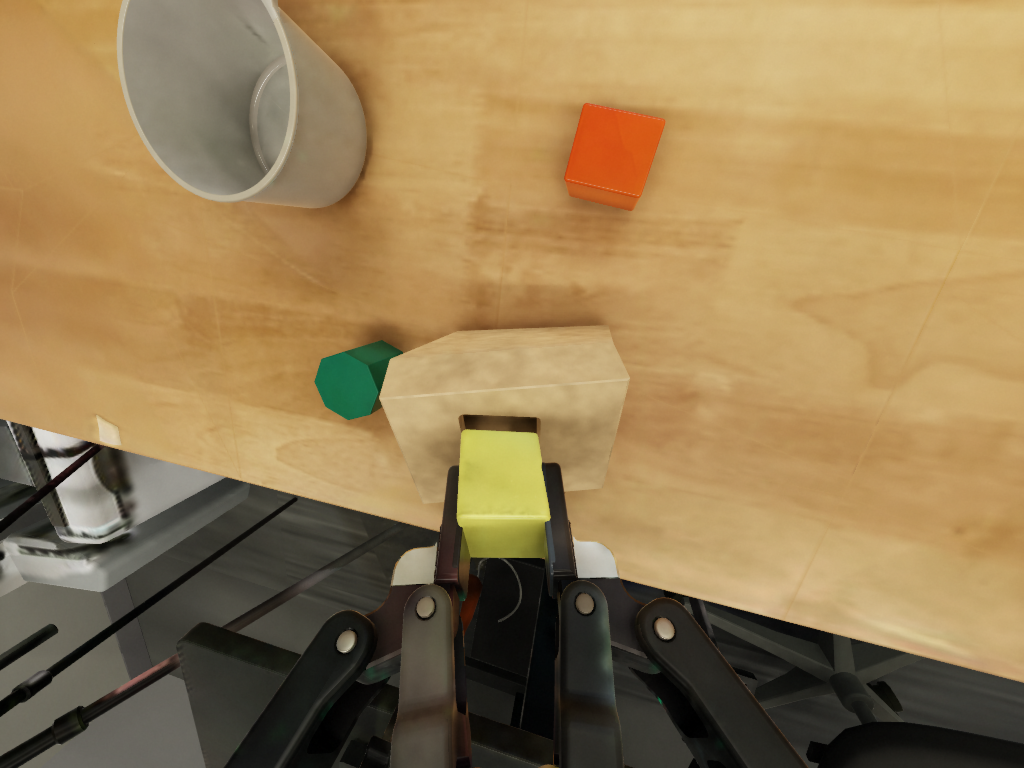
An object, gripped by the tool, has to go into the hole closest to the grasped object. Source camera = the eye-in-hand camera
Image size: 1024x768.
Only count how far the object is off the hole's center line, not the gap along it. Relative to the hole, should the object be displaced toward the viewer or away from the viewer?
Away from the viewer

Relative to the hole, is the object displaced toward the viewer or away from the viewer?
Toward the viewer

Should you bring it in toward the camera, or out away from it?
Out away from it
